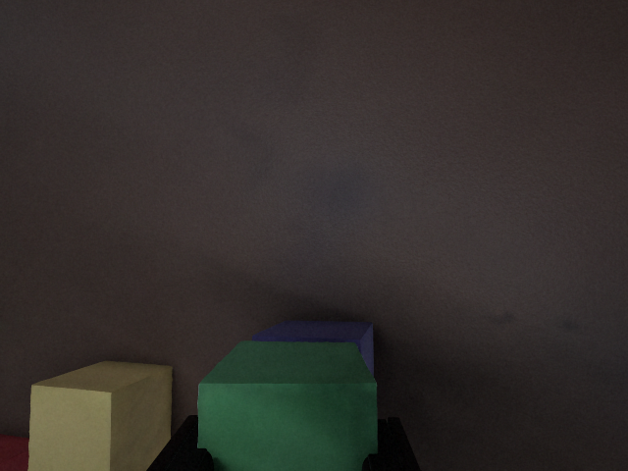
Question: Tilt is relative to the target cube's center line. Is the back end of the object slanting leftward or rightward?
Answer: It slants rightward.
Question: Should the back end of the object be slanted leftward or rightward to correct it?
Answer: It should be slanted leftward.
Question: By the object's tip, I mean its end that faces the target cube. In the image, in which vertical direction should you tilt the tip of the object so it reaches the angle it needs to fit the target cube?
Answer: Down
